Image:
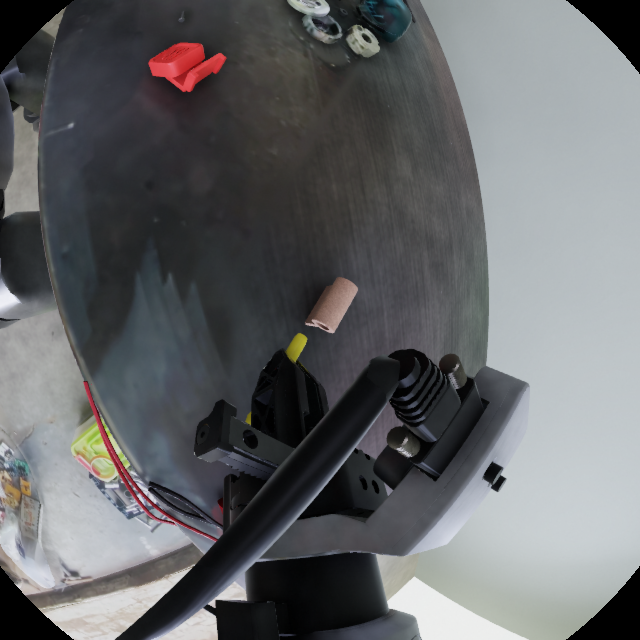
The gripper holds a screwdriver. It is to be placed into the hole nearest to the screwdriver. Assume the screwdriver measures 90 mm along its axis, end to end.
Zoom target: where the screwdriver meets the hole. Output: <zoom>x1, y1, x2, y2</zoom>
<zoom>270, 290, 370, 390</zoom>
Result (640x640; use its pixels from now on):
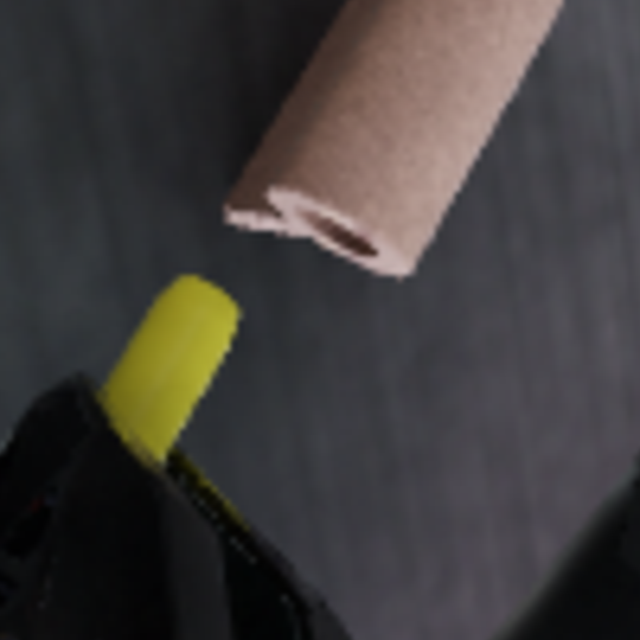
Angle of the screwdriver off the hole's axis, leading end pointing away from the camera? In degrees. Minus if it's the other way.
10
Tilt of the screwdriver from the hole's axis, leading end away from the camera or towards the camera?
Away
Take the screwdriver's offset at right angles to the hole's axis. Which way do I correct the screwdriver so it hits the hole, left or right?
right
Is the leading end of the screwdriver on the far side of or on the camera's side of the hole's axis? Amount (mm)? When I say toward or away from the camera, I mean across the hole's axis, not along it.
Unclear from this view: probably between 11.0 mm to the camera's side and 2.0 mm to the far side. A closer look or another angle would help.
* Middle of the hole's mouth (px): x=337, y=233
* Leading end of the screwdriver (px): x=209, y=296
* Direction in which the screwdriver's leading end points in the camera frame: [0.47, -0.80, 0.38]
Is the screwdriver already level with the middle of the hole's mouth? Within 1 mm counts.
No
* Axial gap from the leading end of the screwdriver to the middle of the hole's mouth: 12.5 mm
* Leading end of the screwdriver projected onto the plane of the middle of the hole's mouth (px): x=273, y=187
